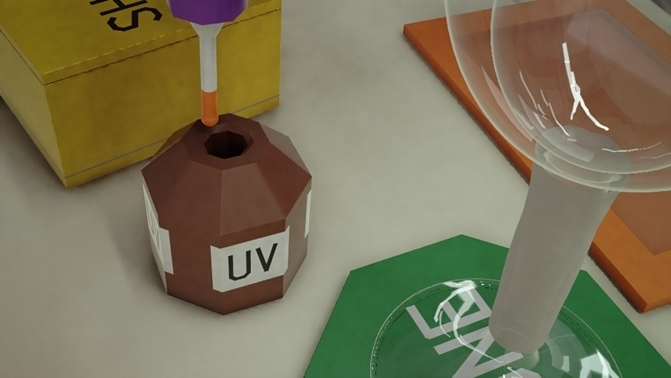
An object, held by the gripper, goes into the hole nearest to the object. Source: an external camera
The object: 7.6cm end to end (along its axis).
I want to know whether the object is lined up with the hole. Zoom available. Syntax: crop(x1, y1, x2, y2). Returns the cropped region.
crop(150, 20, 300, 170)
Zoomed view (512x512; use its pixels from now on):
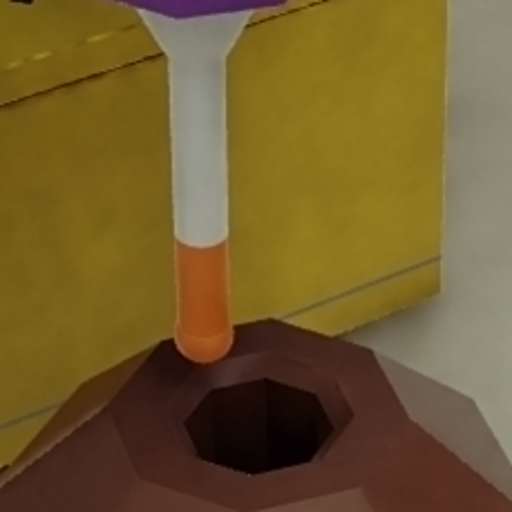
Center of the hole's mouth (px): (258, 411)
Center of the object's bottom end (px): (204, 356)
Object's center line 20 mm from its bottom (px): (198, 142)
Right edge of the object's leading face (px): (231, 355)
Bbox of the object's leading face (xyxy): [177, 339, 231, 373]
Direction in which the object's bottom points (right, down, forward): [-0.09, 0.73, 0.67]
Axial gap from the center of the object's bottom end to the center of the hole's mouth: 2.9 mm
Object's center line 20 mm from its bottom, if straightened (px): (193, 145)
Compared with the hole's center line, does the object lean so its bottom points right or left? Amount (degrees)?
1 deg left
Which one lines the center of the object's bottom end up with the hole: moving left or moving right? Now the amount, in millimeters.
4.0 mm right
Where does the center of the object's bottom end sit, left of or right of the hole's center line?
Left
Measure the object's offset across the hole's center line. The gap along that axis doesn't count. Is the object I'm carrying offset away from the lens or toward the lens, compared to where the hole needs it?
It's offset away from the lens.
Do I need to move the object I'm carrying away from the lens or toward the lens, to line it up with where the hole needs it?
I need to move it toward the lens.
